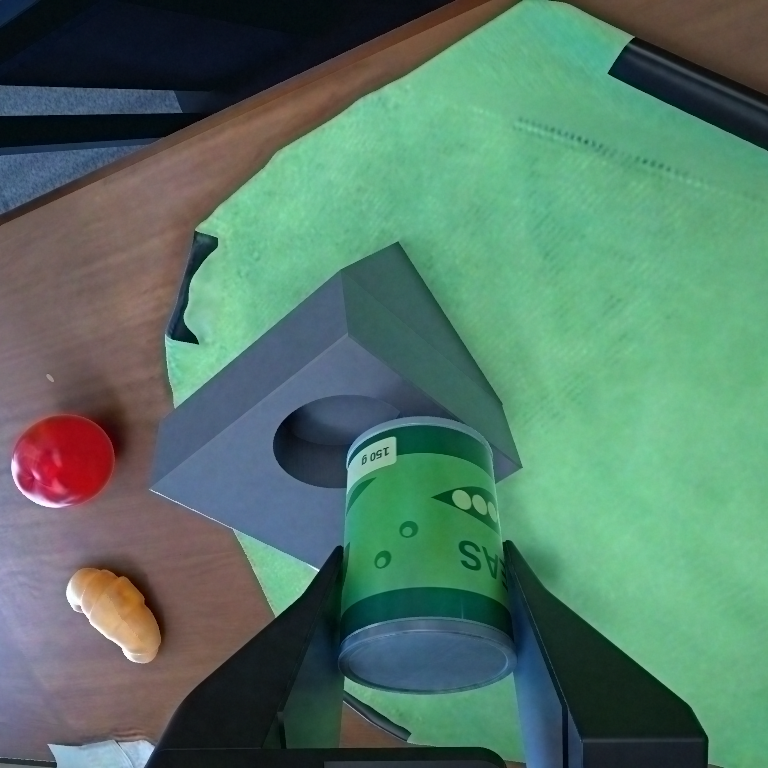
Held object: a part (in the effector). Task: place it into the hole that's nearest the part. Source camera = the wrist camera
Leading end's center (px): x=419, y=460
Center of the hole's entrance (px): x=343, y=444
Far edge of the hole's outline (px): x=351, y=487
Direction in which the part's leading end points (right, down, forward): [0.00, -0.75, 0.66]
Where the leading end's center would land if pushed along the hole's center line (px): x=412, y=426
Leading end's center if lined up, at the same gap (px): x=346, y=479
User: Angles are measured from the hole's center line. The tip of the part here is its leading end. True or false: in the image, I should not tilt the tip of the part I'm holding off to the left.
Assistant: False
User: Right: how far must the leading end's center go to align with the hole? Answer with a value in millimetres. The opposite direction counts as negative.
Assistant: -22.7
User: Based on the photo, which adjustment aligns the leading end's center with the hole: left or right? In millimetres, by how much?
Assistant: 22.7 mm left
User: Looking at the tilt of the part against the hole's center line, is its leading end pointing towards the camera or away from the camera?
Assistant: Towards
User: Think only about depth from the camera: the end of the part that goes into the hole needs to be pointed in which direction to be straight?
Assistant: Away from the camera
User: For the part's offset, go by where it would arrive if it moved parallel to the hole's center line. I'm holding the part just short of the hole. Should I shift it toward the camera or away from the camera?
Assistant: I should shift it away from the camera.
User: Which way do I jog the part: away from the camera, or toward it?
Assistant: away
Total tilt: 8°
